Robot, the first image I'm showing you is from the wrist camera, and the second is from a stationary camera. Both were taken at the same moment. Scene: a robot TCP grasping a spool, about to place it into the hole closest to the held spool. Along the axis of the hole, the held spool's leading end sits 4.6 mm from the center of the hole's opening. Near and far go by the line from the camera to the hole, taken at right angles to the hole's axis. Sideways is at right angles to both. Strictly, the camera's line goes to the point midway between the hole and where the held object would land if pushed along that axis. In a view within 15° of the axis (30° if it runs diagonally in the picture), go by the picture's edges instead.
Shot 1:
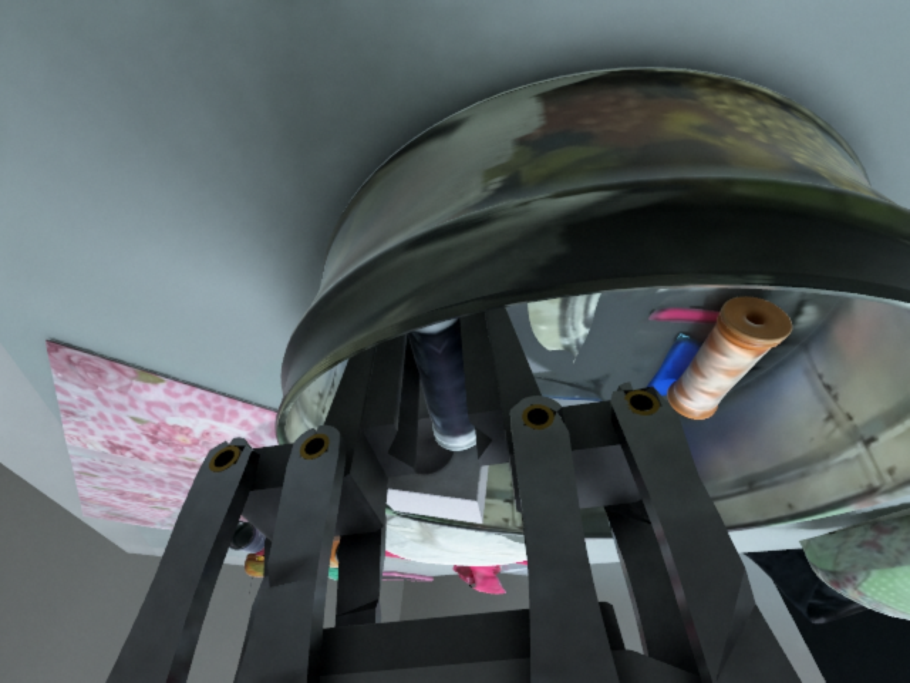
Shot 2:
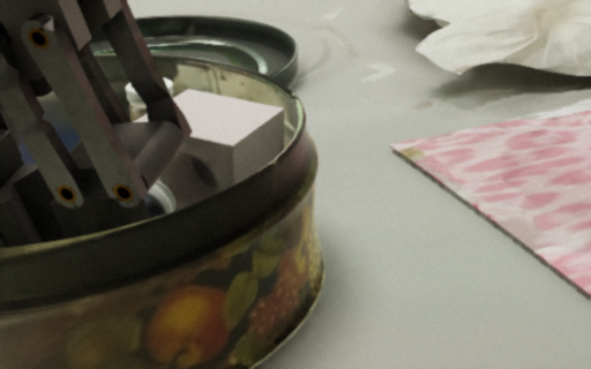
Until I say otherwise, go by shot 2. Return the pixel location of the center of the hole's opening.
[189, 184]
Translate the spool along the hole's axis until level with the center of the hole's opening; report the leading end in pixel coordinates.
[157, 190]
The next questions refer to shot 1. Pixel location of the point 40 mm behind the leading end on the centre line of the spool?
[440, 348]
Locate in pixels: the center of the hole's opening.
[426, 444]
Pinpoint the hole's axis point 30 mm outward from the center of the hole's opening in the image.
[410, 411]
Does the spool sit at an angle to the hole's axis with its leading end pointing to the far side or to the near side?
near side
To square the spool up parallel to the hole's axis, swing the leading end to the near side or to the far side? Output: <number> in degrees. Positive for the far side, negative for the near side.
18.1
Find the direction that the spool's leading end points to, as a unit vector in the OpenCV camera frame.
[0.17, 0.81, 0.57]
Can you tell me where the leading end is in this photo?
[459, 430]
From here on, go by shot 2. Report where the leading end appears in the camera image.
[150, 195]
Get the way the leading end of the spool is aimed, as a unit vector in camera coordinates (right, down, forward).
[0.33, -0.65, 0.68]
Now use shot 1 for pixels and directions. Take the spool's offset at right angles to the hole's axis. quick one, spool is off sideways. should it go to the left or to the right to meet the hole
to the left
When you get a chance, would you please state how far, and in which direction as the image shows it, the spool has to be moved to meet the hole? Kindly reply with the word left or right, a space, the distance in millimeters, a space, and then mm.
left 14 mm
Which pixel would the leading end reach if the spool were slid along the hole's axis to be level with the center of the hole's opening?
[460, 435]
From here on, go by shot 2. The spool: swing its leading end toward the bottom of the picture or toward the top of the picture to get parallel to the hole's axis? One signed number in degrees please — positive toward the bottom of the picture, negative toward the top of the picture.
16.9
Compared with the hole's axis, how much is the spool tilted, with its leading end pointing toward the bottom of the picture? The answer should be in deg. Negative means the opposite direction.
-16.9
